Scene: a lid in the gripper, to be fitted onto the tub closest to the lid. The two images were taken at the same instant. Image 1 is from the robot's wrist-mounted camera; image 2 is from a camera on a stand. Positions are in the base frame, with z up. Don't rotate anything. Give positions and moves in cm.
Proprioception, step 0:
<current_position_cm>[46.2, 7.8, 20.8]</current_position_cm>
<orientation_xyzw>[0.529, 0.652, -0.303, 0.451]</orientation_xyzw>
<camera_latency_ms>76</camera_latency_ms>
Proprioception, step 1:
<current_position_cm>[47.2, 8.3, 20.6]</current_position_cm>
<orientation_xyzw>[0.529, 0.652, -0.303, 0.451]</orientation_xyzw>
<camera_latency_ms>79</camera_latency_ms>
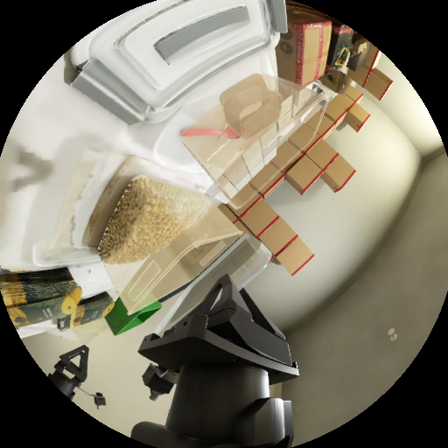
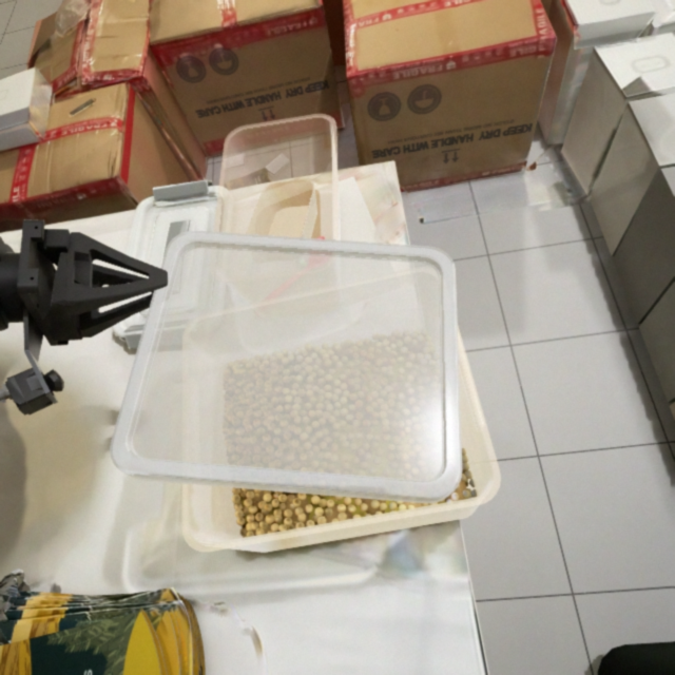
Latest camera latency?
79 ms
